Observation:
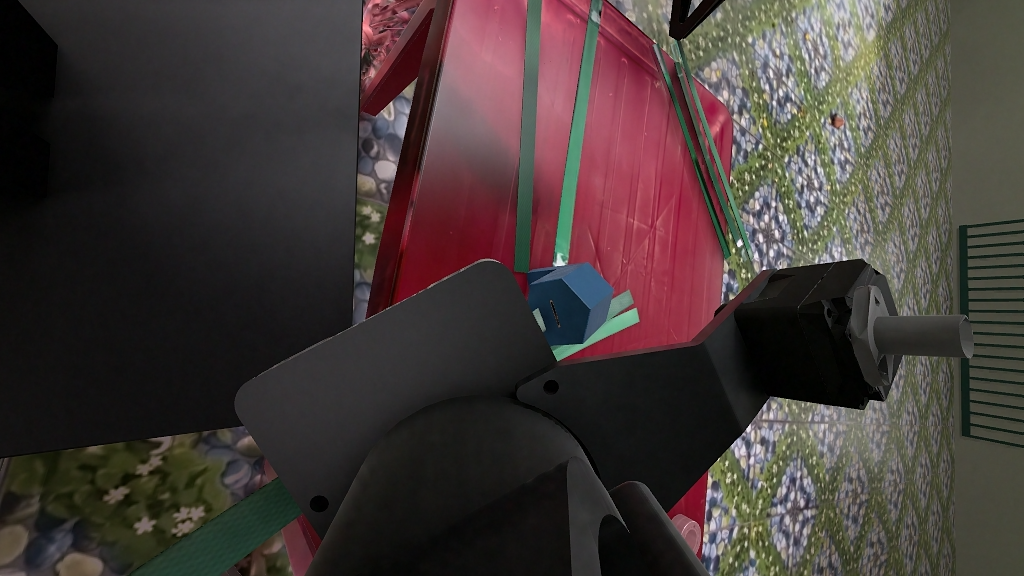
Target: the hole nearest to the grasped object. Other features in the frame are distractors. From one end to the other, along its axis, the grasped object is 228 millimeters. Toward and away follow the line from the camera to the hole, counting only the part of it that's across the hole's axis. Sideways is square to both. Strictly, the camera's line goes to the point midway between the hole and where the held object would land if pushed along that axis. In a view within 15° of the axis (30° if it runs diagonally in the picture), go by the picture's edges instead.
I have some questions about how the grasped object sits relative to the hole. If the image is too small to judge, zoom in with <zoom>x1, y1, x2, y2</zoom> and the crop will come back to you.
<zoom>490, 260, 590, 360</zoom>
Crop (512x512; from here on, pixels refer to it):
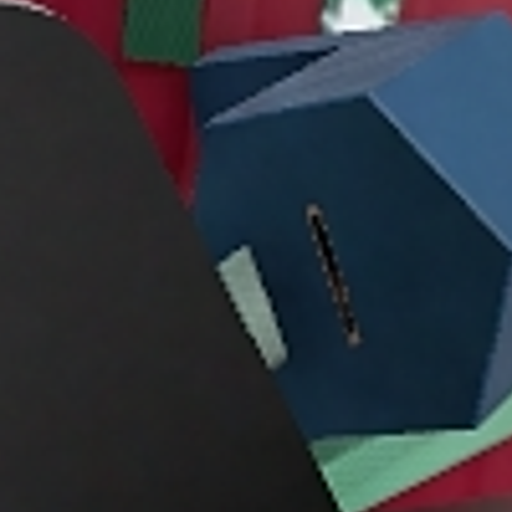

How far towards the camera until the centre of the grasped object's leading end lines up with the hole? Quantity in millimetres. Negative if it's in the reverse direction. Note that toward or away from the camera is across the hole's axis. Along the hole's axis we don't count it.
3.1

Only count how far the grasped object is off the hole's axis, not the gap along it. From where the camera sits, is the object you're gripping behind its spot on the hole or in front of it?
Behind

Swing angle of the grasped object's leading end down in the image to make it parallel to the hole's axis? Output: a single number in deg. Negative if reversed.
-1

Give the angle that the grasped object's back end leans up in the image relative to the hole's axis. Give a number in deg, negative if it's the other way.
1

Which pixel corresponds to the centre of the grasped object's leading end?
(268, 301)

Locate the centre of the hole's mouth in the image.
(334, 275)

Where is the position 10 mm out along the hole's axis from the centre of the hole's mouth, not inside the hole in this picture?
(296, 303)

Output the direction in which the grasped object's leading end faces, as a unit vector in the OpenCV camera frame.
[0.59, -0.30, 0.75]

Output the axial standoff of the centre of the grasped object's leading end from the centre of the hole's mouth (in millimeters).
10.6 mm

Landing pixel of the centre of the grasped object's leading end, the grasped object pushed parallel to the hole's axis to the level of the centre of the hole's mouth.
(309, 271)
